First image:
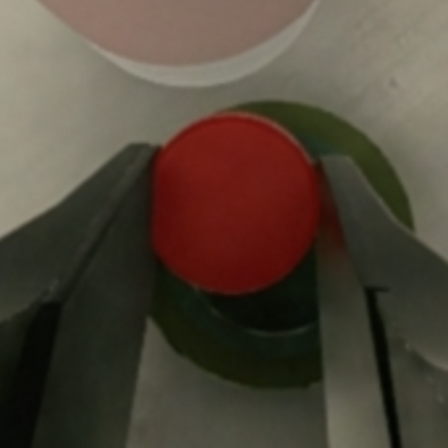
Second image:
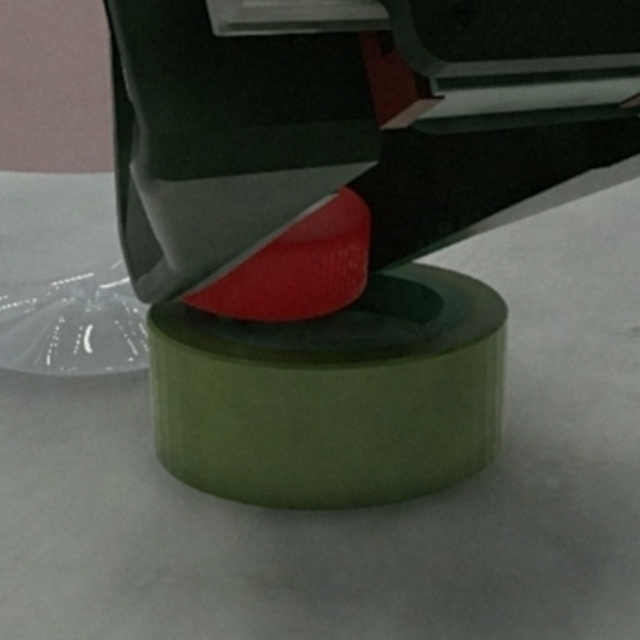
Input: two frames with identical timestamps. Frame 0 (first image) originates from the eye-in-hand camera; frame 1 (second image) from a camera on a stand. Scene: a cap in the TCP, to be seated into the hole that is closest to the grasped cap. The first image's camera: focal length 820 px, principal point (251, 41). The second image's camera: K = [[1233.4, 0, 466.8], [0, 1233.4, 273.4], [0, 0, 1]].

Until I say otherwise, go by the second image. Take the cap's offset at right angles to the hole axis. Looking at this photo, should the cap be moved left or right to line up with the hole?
It should be moved right.
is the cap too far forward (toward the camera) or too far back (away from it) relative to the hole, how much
too far back, 3.7 mm
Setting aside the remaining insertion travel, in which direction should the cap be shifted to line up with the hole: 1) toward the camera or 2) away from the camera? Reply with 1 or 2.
1
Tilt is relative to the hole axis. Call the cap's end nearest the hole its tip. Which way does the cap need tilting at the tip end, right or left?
Right
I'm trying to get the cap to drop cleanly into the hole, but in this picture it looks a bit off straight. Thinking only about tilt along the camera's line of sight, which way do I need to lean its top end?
Away from the camera
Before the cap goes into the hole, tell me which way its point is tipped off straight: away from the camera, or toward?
Away
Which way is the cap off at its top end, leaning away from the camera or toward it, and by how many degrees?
Toward the camera, 10°
